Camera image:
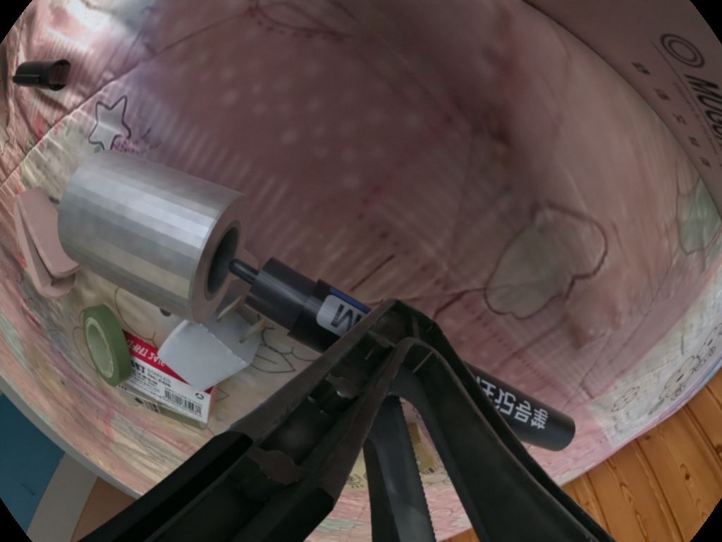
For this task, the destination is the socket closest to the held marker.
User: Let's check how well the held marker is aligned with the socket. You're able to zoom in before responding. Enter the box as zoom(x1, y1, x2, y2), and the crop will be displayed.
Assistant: zoom(140, 120, 410, 390)
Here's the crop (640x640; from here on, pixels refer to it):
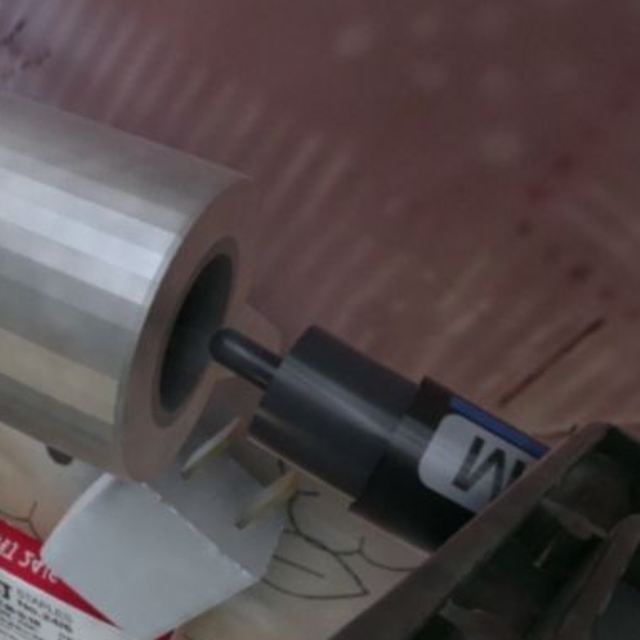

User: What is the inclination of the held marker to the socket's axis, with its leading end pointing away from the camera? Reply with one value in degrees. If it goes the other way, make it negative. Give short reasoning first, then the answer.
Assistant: If it were straight, the held marker would be seen about 75° from end-on
It's seen about 75° from end-on
Its tail end leans 75 - 75 = 0°
Answer: 0

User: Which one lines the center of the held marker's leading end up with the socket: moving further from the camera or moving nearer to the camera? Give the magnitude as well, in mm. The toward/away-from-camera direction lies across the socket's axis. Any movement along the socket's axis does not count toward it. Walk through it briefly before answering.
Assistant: Leading end at (211,336), socket at (197,332)
Gap along the axis ≈ 2.6 mm
Pushed straight in, it lands at (185,326)
Its miss has a component of 13.2 px nearer to the camera
Scale that way ≈ 2.98 px/mm
Offset = 13.2 / 2.98 = 4.4 mm
Answer: further, 4.4 mm

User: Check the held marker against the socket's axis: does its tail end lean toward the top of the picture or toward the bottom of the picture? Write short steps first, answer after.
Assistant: Leading end at (211,336)
20 mm back along its center line: (405,453)
If it were straight, that would be at (421,416)
The difference has a component of 39.9 px toward the bottom of the picture
At about 11.41 px/mm, that's 39.9 / 11.41 = 3.5 mm
Its tail end leans asin(3.5 / 20) = 10° that way, so its leading end points toward the top of the picture
Answer: down

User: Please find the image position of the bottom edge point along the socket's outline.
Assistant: (169,412)

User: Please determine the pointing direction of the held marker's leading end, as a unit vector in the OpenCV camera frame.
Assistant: [-0.85, -0.51, -0.13]

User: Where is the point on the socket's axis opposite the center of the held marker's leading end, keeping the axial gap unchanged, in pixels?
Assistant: (221,342)
